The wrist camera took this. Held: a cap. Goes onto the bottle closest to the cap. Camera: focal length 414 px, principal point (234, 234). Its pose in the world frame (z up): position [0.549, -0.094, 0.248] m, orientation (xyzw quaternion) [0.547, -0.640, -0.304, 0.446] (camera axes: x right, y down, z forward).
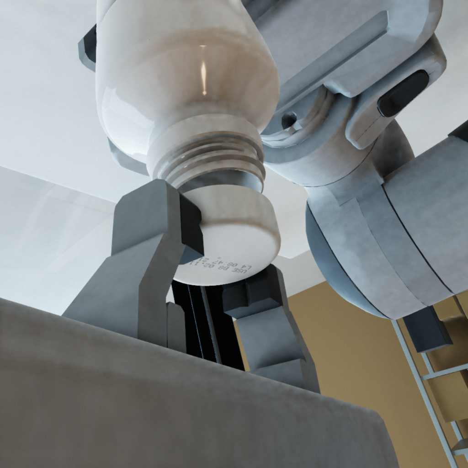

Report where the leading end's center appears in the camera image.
(214, 223)
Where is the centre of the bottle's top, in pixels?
(215, 198)
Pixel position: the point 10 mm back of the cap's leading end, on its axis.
(219, 250)
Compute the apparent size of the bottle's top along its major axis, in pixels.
102 px
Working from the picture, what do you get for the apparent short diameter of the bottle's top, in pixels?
52 px
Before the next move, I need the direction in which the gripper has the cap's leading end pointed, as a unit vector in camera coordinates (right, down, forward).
[-0.16, -0.82, 0.55]
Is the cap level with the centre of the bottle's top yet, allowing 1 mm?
No
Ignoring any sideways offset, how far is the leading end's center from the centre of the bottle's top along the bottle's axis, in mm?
9 mm
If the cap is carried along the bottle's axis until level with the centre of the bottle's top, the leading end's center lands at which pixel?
(208, 200)
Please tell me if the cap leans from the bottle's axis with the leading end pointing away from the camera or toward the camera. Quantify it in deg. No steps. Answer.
Away, 8°
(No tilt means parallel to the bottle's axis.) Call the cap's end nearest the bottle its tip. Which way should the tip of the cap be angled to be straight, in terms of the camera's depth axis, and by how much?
Toward the camera, 8°
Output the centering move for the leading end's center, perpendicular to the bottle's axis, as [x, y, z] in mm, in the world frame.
[0.3, -2.4, 0.0]
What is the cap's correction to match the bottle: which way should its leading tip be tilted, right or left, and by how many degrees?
Left, 4 degrees
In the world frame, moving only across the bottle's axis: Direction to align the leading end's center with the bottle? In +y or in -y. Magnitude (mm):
-y, 2 mm
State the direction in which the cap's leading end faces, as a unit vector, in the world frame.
[-0.14, -0.07, -0.99]
